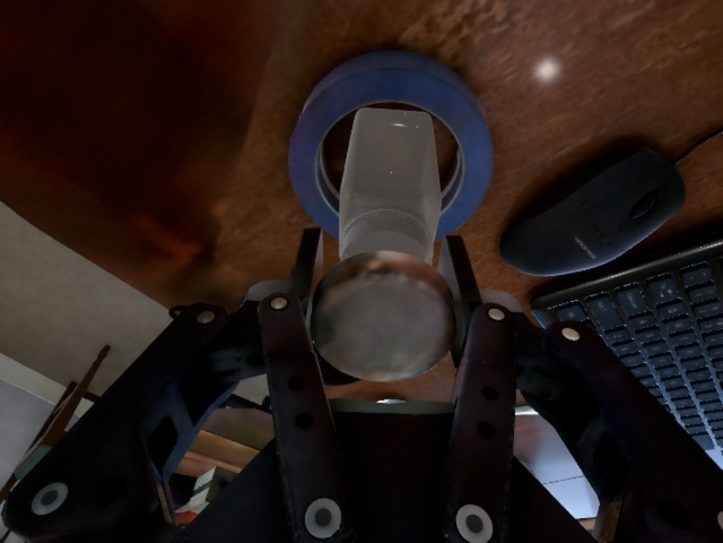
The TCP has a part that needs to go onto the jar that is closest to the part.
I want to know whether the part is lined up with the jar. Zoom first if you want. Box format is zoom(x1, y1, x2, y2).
zoom(190, 120, 530, 460)
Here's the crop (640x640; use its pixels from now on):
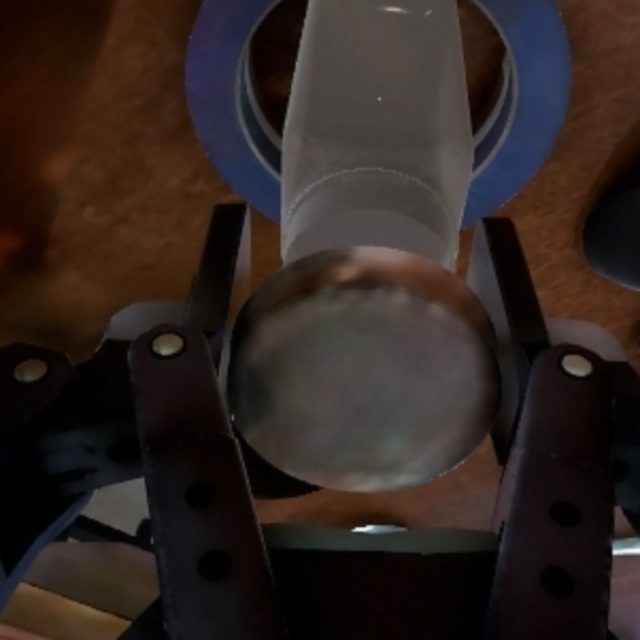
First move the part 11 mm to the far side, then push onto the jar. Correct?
Not yet. Tilt the part's back end 9° to the far side, pivoting on its leading end. Then make that move, and push it straight on.
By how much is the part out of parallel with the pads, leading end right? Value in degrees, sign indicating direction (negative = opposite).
2
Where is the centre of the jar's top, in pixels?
(368, 278)
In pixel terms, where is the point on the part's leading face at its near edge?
(367, 243)
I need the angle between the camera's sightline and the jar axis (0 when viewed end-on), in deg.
43
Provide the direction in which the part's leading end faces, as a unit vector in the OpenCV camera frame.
[0.06, -0.56, 0.83]
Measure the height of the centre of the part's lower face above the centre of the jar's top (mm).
32
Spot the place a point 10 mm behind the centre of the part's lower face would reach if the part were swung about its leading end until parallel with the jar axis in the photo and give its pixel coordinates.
(360, 404)
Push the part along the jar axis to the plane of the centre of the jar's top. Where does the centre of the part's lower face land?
(368, 237)
